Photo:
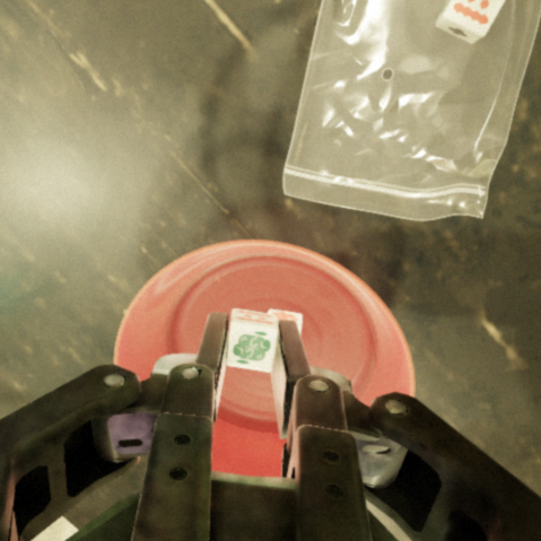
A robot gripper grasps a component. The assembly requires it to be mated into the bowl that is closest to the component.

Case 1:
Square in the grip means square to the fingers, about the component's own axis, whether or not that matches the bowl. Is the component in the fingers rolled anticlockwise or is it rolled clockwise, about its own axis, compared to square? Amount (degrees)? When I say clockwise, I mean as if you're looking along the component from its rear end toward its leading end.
clockwise, 1 degree
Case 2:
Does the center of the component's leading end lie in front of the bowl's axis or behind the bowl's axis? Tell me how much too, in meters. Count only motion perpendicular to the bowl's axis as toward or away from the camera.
in front, 0.027 m
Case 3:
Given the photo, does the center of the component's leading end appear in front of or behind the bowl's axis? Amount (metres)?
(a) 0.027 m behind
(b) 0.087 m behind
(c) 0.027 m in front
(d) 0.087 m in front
c
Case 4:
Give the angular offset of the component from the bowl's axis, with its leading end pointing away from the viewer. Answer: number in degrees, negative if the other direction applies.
+8
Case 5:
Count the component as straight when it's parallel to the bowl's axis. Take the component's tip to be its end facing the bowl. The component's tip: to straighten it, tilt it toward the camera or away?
Toward, by 8°.
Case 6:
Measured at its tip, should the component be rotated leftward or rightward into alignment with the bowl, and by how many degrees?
Rightward, 7°
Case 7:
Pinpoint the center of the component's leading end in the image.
(251, 331)
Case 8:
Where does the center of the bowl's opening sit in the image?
(255, 390)
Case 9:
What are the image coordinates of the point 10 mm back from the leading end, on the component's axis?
(251, 340)
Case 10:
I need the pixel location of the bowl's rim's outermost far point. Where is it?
(221, 498)
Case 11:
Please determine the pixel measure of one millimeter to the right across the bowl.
2.5
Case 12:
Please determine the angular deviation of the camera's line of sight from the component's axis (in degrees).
18 degrees
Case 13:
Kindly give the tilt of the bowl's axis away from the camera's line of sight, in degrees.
31 degrees
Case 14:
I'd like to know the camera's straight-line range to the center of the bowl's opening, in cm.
18.7 cm
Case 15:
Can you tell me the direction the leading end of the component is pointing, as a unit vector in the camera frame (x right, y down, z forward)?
[0.02, -0.28, 0.96]
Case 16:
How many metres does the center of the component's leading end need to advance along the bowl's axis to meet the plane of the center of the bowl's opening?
0.008 m
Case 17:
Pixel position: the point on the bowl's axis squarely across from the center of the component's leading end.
(252, 401)
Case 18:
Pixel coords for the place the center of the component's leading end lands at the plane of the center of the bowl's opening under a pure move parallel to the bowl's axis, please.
(254, 323)
